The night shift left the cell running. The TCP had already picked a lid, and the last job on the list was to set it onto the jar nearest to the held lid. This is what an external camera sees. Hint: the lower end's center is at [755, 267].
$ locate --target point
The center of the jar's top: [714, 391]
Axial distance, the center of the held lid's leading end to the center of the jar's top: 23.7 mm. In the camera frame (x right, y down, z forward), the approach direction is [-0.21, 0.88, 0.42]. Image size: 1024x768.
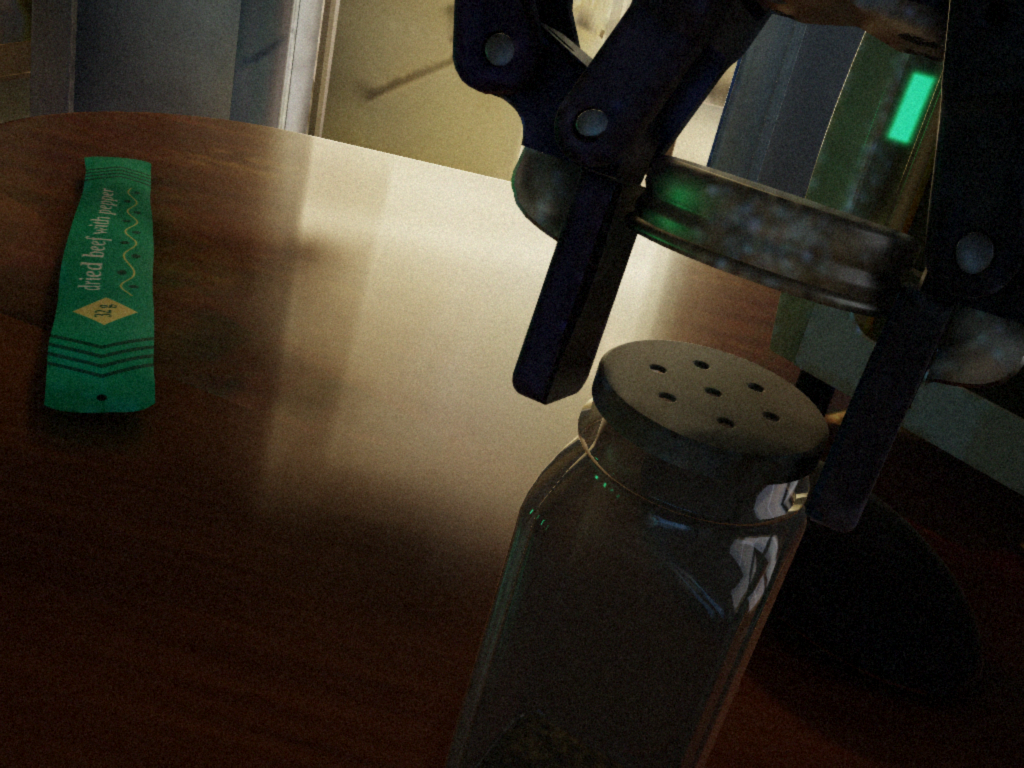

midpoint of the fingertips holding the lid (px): [678, 459]
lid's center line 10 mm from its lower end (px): [777, 207]
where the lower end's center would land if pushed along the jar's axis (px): [712, 396]

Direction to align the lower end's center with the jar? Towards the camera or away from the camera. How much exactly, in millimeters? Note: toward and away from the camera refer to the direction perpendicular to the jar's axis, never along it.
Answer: away, 2.5 mm

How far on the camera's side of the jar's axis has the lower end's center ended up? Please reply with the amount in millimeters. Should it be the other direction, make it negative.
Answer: +2.5

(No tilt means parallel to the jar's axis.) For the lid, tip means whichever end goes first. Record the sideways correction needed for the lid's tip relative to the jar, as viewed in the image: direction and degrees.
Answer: Right, 3°

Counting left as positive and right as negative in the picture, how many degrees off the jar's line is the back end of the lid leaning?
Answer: -3°

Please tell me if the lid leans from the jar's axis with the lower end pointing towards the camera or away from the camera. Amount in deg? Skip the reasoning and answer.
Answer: towards, 11 degrees

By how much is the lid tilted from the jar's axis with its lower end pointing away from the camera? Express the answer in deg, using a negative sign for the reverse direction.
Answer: -11
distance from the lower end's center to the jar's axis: 2.5 mm
